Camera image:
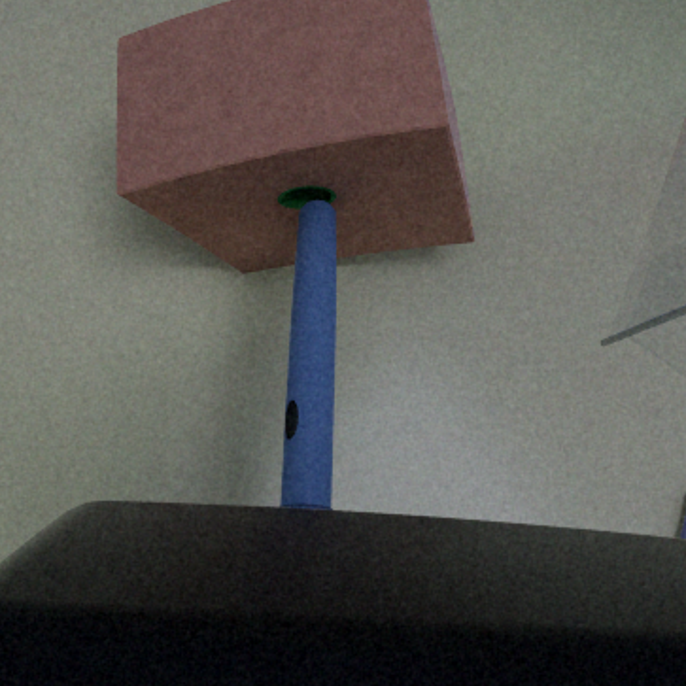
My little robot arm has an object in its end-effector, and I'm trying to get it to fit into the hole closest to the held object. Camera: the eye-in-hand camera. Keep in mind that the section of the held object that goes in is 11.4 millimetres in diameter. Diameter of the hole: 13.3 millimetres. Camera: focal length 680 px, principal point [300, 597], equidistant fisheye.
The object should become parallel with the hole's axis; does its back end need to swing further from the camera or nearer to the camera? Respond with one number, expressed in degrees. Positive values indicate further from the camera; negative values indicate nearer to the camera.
12

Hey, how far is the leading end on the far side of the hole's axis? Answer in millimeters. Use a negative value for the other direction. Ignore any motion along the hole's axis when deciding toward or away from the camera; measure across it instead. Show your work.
Leading end at [317, 207], hole at [306, 197]
Gap along the axis ≈ 2.4 mm
Pushed straight in, it lands at [317, 199]
Its miss has a component of 2.8 px further from the camera
Scale that way ≈ 1.43 px/mm
Offset = 2.8 / 1.43 = 2.0 mm
=> 2.0

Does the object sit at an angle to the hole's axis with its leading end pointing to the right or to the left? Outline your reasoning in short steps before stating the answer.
Leading end at [317, 207]
50 mm back along its center line: [311, 372]
If it were straight, that would be at [332, 381]
The difference has a component of 19.7 px to the left
At about 3.94 px/mm, that's 19.7 / 3.94 = 5.0 mm
Its back end leans asin(5.0 / 50) = 6° that way, so its leading end points to the right
=> right

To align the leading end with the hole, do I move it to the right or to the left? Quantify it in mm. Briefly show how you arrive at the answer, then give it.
Leading end at [317, 207], hole at [306, 197]
Gap along the axis ≈ 2.4 mm
Pushed straight in, it lands at [317, 199]
Its miss has a component of 10.0 px to the right
Scale that way ≈ 3.7 px/mm
Offset = 10.0 / 3.7 = 2.7 mm
=> 2.7 mm left
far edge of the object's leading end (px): [318, 216]
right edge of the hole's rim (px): [331, 196]
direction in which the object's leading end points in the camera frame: [0.04, -1.00, 0.04]
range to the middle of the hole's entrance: 19.4 cm
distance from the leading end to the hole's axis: 3.3 mm
